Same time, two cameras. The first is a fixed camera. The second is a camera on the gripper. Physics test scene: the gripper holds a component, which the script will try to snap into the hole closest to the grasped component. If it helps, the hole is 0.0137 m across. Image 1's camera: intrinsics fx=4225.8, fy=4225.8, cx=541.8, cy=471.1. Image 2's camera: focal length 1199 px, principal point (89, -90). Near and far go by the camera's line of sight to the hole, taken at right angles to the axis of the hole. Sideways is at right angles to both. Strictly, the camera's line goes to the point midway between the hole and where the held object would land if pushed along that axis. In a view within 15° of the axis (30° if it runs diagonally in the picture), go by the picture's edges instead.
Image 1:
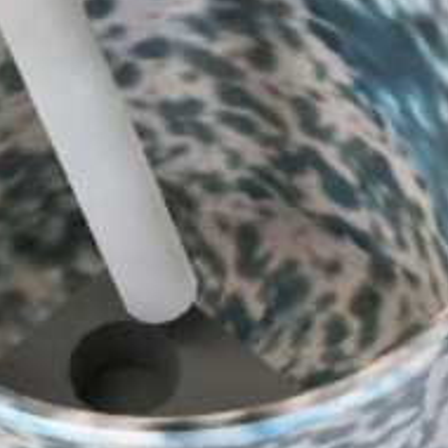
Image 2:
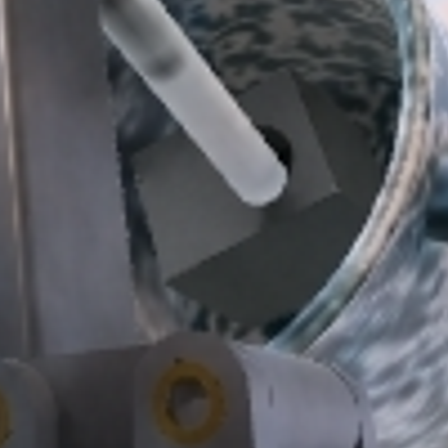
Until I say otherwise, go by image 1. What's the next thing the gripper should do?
Tilt the component's back end 11 deg right, pivoting on its leading end. Move the component 5 mm left and 7 mm to the near side. Then push it straight in.
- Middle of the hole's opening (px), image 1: (125, 368)
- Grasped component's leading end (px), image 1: (163, 297)
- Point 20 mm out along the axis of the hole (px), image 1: (120, 281)
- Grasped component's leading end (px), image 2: (266, 186)
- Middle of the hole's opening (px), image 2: (259, 161)
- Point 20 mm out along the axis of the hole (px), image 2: (204, 120)
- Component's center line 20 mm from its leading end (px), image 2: (217, 124)
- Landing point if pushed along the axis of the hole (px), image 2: (279, 196)
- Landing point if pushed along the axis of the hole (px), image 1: (163, 319)
